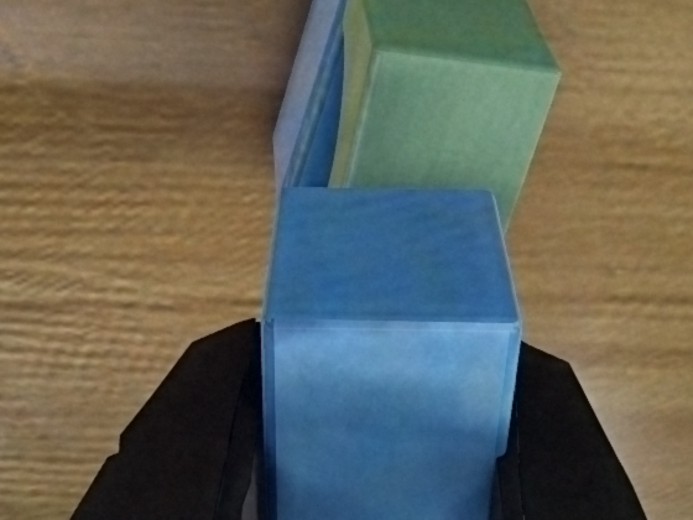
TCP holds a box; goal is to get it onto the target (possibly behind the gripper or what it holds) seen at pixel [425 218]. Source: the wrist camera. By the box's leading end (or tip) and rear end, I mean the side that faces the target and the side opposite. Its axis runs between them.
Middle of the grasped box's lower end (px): [378, 356]
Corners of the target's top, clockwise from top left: [374, 44], [566, 72], [466, 357], [305, 342]
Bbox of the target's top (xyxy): [305, 44, 566, 357]
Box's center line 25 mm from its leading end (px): [373, 485]
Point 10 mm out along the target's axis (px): [432, 256]
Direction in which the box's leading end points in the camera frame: [0.04, -0.49, 0.87]
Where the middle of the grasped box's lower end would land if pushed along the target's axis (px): [364, 238]

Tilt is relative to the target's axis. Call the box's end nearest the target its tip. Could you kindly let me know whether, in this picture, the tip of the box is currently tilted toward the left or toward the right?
The tip is tilted toward the right.

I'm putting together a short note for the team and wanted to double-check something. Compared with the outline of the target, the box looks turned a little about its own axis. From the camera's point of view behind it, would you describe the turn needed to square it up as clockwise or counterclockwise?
Clockwise

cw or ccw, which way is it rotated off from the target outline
ccw

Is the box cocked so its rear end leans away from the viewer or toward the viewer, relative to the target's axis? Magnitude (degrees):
Toward, 6°

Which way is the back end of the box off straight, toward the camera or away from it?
Toward the camera, by 6°.

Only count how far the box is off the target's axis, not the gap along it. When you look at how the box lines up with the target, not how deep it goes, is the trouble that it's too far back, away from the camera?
Yes

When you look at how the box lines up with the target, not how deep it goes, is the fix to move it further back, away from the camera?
No
